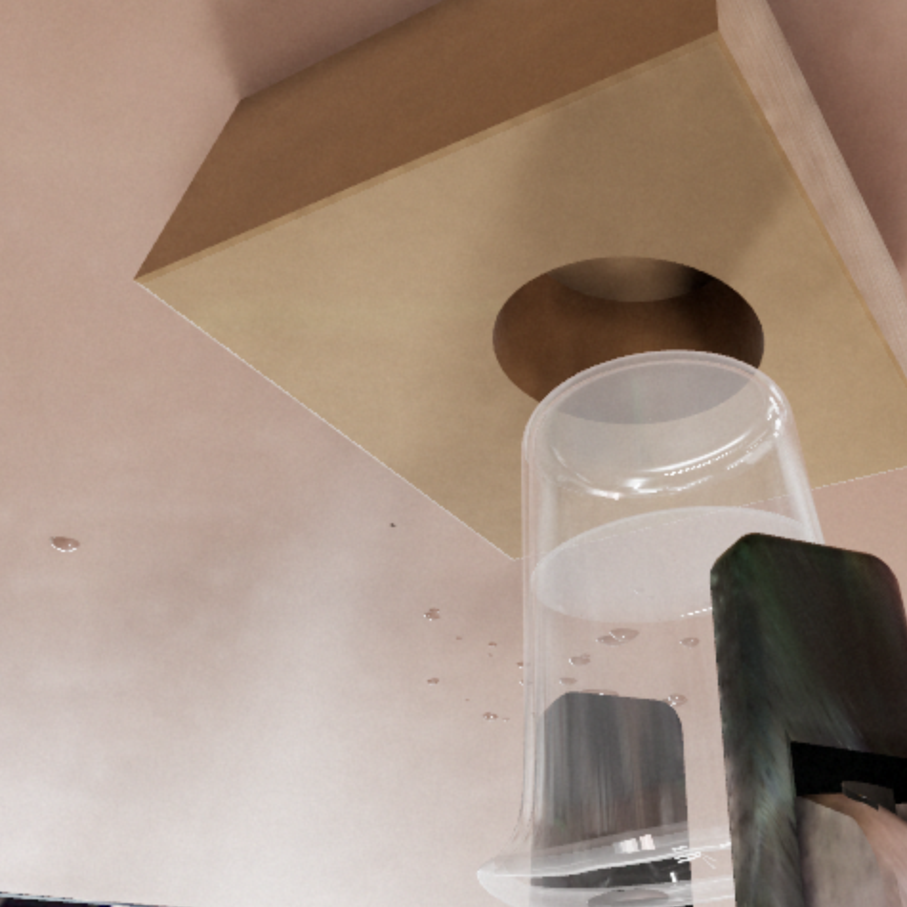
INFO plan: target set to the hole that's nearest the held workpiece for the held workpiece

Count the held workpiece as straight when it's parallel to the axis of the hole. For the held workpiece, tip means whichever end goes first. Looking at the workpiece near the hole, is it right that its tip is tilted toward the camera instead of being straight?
Yes
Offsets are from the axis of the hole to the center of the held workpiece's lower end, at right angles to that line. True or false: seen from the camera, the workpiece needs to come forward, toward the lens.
False
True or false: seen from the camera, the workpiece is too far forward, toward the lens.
True
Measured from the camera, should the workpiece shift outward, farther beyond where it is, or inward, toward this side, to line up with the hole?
Outward
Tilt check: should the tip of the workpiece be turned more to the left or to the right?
right
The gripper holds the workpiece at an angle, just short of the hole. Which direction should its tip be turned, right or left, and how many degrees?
Right, 7 degrees
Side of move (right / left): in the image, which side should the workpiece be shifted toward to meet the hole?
Left
